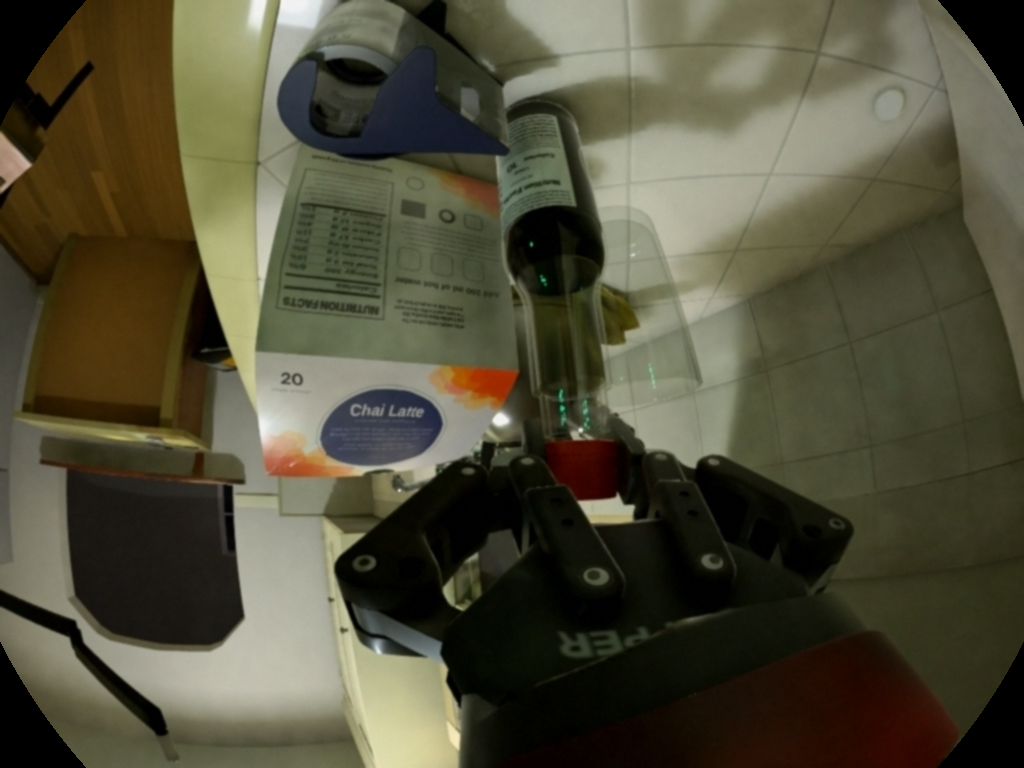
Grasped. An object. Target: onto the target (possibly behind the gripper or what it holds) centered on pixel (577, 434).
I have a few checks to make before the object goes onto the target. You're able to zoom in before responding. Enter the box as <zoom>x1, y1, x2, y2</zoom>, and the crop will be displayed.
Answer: <zoom>490, 410, 620, 540</zoom>
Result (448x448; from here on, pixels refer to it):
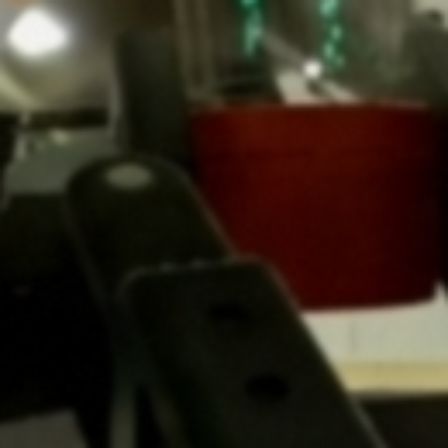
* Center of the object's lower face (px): (300, 114)
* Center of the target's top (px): (299, 84)
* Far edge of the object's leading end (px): (301, 124)
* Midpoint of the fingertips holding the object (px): (280, 101)
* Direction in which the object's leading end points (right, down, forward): [0.00, -0.97, 0.23]
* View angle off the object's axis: 85 deg
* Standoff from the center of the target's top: 2.6 mm
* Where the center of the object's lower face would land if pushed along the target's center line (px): (298, 93)

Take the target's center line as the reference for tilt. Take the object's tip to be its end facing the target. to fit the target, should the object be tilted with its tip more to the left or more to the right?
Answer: left

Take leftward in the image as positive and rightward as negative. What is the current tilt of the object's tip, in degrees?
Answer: -4°

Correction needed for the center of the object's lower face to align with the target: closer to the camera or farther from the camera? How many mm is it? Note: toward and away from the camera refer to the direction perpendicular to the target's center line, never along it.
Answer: Hard to tell from this view: somewhere between 19.0 mm closer and 4.0 mm closer. I'd look again from closer, or from another side.
